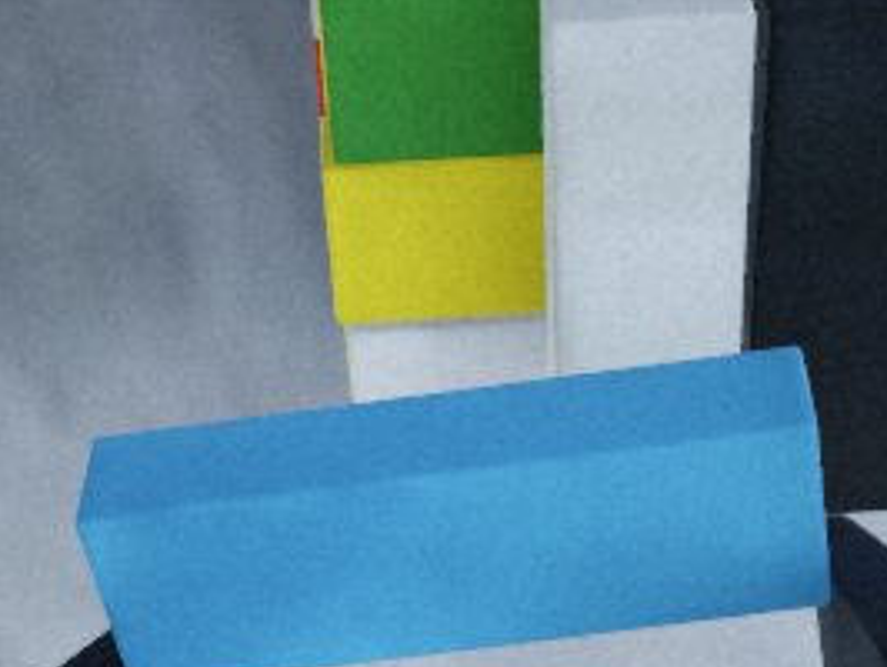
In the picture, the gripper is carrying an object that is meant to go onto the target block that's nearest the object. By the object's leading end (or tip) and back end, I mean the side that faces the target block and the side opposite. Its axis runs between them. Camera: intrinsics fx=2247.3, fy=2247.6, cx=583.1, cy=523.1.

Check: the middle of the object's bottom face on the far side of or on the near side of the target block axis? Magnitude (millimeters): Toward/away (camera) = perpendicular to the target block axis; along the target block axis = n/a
Near side, 4.5 mm
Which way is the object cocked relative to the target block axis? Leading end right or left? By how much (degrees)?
Right, 3 deg
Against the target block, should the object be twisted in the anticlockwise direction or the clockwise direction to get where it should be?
clockwise
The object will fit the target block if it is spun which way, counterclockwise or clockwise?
clockwise
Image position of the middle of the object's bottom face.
(461, 478)
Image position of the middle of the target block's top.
(436, 244)
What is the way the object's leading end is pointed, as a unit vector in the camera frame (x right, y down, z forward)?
[-0.04, -0.62, 0.78]
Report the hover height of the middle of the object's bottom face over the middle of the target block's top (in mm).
39.1 mm
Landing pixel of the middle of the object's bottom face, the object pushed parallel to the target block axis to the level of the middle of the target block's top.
(436, 200)
